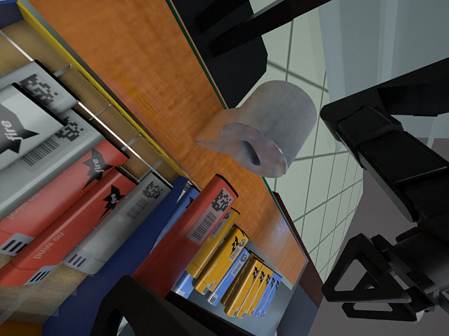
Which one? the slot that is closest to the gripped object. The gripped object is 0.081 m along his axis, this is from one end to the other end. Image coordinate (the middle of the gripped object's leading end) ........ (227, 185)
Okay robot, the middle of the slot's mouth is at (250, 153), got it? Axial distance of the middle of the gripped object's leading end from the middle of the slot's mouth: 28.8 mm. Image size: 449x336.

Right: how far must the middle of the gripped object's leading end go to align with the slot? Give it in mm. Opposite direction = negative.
-1
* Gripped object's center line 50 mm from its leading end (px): (175, 253)
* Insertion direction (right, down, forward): [0.59, -0.74, 0.33]
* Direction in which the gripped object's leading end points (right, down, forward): [0.60, -0.74, 0.31]
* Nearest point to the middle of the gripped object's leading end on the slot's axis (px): (226, 184)
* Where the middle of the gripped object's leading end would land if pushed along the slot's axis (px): (251, 154)
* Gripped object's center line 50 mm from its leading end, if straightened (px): (176, 254)
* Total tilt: 1 degree
